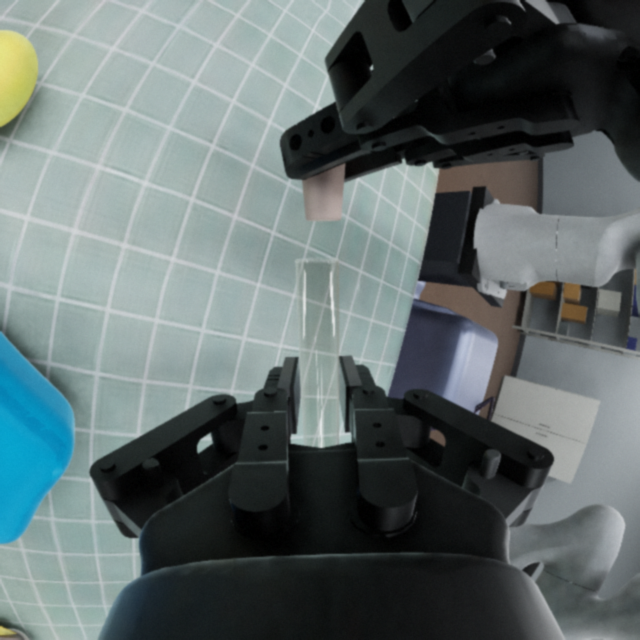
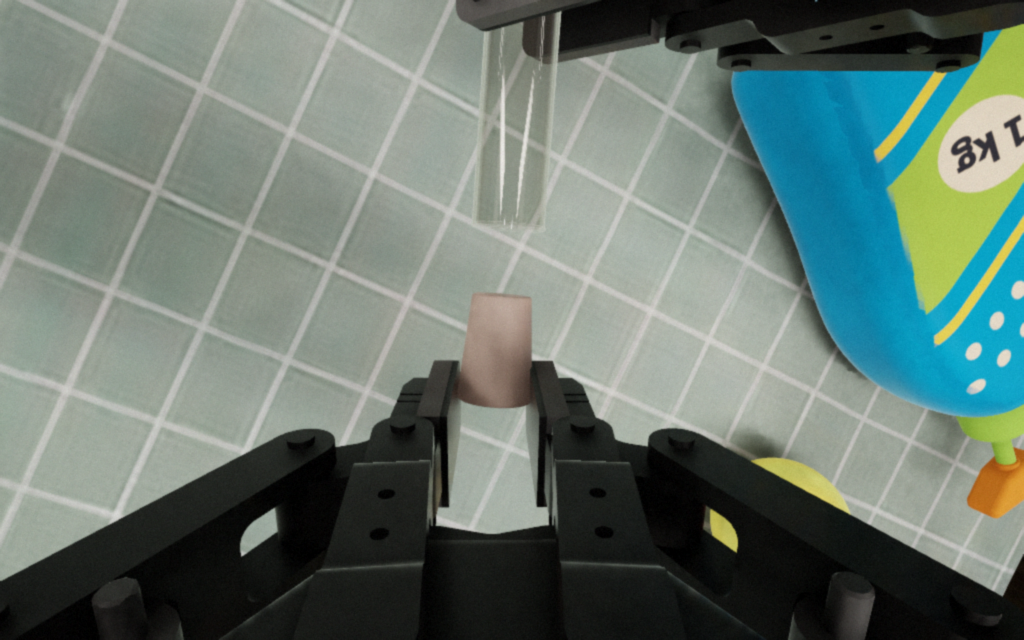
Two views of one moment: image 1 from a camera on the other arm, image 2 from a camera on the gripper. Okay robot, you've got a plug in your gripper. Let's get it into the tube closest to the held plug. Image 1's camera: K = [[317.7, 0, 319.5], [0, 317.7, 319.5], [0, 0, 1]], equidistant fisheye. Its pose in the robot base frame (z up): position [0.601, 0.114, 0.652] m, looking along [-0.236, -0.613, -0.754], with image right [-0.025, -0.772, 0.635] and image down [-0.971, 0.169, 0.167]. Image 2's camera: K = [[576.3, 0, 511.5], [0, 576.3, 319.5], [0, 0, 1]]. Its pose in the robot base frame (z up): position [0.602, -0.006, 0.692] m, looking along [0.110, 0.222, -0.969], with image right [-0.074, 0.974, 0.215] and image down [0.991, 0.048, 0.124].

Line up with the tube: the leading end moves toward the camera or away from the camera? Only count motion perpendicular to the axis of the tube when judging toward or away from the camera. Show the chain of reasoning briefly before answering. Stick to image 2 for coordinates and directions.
Image 2: leading end at (502,294), tube at (508,229)
Image 1: leading end at (323,220), tube at (317,259)
Let g be the gap along the axis, d the offset away from image 2's camera, and s the offset to the right in image 2
s ≈ -0.3 mm
In image 2 it looks 16.8 mm out along the axis: 1.0 g + 0.05 d = 16.8
In image 1 it looks 3.1 mm across the axis (right is positive): -0.77 d - 0.63 s = 3.1
Solving: g = 17.0 mm, d = -3.8 mm
Answer: Away

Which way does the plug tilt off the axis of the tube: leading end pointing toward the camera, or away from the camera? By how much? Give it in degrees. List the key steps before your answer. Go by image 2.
Leading end at (502,294)
20 mm back along its center line: (496,371)
If it were straight, that would be at (496,371)
The difference has a component of 0.2 px toward the camera
At about 0.74 px/mm, that's 0.2 / 0.74 = 0.3 mm
Its rear end leans asin(0.3 / 20) = 1° that way, so its leading end points away from the camera
Answer: Away, 1°
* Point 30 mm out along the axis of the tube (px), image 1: (315,191)
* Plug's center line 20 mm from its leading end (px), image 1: (323,175)
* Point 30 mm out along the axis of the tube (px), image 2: (499,342)
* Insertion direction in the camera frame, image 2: [0.07, -0.99, -0.10]
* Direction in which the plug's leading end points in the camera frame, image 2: [0.08, -0.99, -0.09]
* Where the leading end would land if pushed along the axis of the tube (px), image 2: (506,228)
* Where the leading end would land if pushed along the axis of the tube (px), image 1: (324,259)
